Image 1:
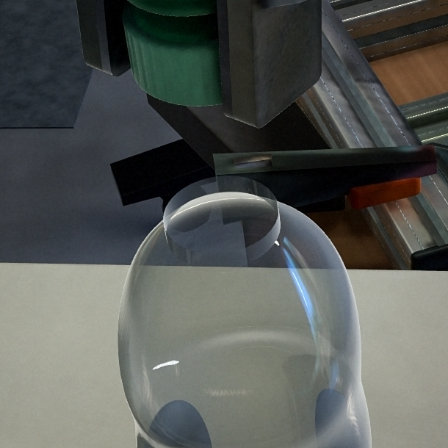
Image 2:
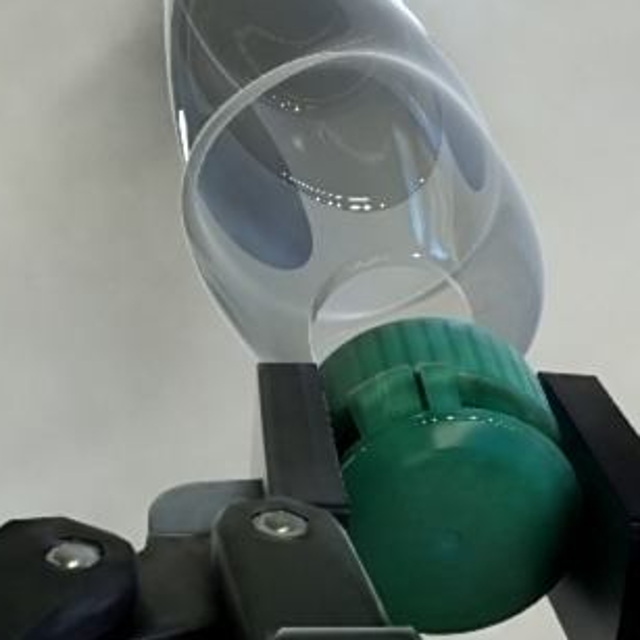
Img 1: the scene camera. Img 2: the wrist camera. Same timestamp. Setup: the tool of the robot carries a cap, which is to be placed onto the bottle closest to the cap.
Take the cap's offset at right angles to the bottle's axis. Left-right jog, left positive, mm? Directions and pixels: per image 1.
2.2 mm

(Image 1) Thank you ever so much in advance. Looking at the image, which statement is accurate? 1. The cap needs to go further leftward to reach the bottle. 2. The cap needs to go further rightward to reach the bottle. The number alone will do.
1

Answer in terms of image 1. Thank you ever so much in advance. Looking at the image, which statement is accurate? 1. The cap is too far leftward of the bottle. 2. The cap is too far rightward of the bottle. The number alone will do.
2

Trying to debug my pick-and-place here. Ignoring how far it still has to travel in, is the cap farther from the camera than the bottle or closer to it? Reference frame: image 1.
Farther
